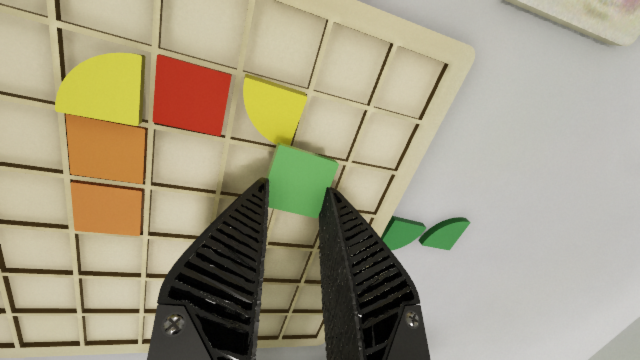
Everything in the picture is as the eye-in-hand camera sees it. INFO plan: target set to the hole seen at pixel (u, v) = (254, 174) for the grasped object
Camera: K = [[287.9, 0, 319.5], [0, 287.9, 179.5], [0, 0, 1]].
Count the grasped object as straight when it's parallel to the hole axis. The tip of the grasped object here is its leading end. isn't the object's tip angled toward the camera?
no

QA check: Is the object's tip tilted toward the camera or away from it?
The tip is tilted 9° away from the camera.

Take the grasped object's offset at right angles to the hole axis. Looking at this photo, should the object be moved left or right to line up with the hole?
It should be moved left.

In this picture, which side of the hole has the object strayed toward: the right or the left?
It has strayed toward the right.

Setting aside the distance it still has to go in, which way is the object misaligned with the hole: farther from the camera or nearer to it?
Nearer

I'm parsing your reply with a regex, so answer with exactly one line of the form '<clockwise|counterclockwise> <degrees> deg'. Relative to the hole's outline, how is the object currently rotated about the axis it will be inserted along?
clockwise 6 deg

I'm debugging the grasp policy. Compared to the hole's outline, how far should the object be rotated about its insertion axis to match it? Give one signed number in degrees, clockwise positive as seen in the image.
-6°

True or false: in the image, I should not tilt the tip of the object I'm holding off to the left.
True

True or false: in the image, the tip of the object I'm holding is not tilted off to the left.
False
